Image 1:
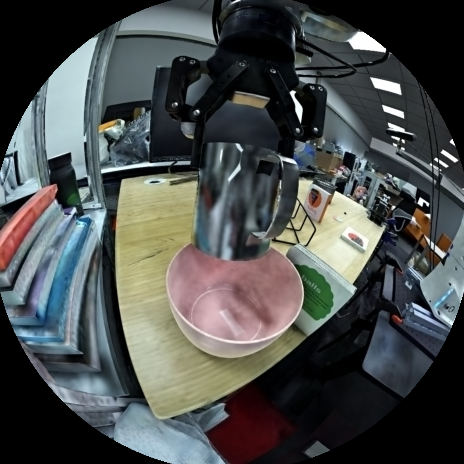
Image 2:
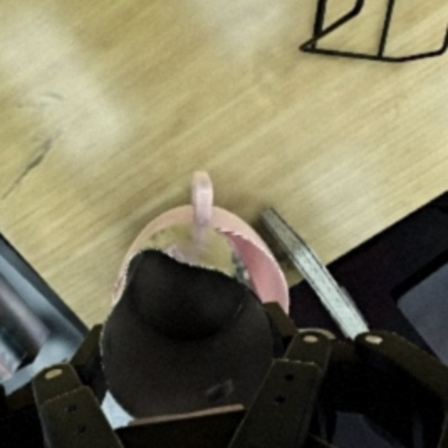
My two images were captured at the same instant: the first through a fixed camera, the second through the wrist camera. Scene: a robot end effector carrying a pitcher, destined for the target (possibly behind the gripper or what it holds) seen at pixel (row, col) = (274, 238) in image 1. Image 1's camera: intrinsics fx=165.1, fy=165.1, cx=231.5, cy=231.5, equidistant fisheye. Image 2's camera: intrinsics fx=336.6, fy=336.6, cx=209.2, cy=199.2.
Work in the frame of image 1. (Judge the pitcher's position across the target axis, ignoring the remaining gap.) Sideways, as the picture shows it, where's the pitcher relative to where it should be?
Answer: Too far left
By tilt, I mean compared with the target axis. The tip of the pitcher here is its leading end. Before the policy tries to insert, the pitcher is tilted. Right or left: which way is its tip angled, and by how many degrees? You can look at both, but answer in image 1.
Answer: Right, 2 degrees
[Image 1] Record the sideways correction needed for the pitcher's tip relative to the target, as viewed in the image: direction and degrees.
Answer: Left, 2°
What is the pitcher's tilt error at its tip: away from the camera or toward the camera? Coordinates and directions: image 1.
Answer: The tip is off by 11° toward the camera.
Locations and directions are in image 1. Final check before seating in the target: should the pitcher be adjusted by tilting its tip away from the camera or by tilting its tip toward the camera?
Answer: It should be adjusted by tilting its tip 11° away from the camera.
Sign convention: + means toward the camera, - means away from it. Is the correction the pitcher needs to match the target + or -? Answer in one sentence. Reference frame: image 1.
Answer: The correction is +.
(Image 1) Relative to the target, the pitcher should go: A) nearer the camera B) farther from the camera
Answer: A
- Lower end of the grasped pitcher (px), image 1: x=230, y=239
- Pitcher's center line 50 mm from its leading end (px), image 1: x=237, y=187
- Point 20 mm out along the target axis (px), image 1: x=242, y=258
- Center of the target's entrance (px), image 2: x=201, y=310
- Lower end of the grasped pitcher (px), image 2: x=188, y=282
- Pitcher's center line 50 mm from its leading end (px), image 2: x=188, y=315
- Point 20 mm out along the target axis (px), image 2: x=203, y=328
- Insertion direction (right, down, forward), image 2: [-0.09, -0.27, 0.96]
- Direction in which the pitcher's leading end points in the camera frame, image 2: [-0.07, -0.07, 0.99]
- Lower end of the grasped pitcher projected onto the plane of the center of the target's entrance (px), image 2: x=187, y=271
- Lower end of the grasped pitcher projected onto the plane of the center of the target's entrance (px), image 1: x=228, y=250
